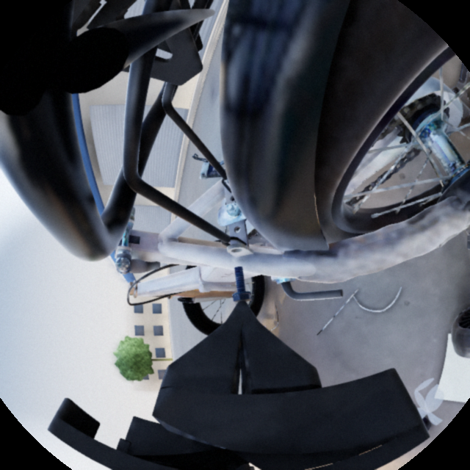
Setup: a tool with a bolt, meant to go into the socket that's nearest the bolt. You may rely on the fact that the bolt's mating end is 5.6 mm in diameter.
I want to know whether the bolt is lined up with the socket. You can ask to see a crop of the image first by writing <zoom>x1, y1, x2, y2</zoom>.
<zoom>190, 220, 290, 320</zoom>
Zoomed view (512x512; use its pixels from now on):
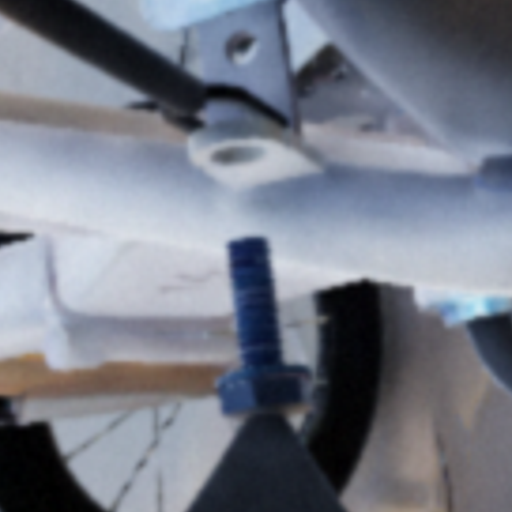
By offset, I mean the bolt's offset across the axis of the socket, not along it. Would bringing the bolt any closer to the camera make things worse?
No
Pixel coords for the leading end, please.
[247, 244]
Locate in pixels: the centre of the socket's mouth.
[238, 154]
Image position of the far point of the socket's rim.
[239, 163]
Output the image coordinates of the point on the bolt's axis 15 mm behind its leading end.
[261, 359]
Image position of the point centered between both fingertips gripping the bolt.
[266, 454]
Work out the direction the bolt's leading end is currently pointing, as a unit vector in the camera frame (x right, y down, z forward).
[-0.11, -0.87, 0.48]
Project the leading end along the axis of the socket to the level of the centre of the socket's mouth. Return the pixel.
[238, 163]
